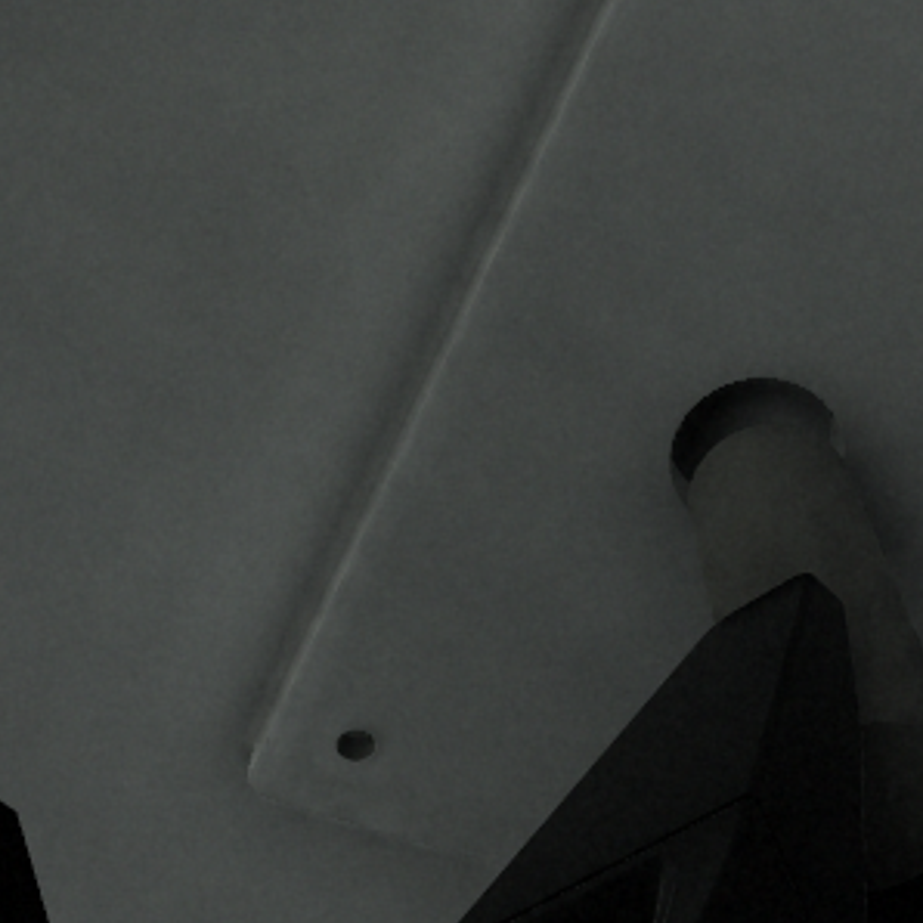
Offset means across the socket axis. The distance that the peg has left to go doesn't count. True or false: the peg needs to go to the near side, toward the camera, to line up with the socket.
True
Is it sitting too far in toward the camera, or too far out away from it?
Too far out away from it
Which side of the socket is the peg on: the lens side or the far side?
the far side
